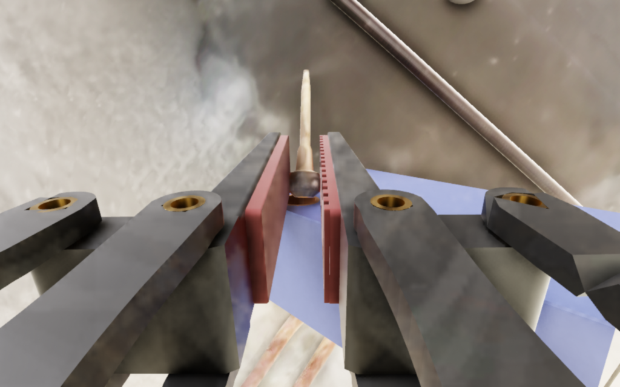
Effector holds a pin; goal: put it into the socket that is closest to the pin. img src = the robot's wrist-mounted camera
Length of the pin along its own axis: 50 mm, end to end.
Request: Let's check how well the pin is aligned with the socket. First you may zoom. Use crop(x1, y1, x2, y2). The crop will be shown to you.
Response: crop(240, 70, 400, 230)
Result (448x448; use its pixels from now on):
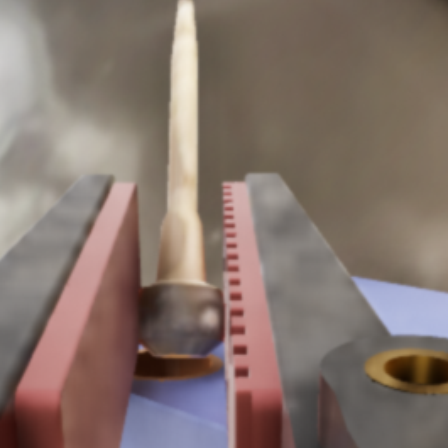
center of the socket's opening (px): (163, 363)
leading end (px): (180, 356)
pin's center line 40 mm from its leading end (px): (184, 67)
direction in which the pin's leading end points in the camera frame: [-0.02, 1.00, -0.06]
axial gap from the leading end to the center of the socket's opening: 2 mm
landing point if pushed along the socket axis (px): (180, 373)
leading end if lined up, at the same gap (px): (163, 347)
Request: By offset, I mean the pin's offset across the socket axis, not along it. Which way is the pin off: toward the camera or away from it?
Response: Toward the camera, 5 mm.
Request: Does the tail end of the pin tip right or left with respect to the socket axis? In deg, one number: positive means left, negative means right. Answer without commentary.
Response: -2
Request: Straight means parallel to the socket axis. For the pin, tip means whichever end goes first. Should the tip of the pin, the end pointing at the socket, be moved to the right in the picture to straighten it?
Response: Yes
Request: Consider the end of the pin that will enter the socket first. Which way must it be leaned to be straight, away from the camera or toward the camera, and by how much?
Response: Away from the camera, 20°
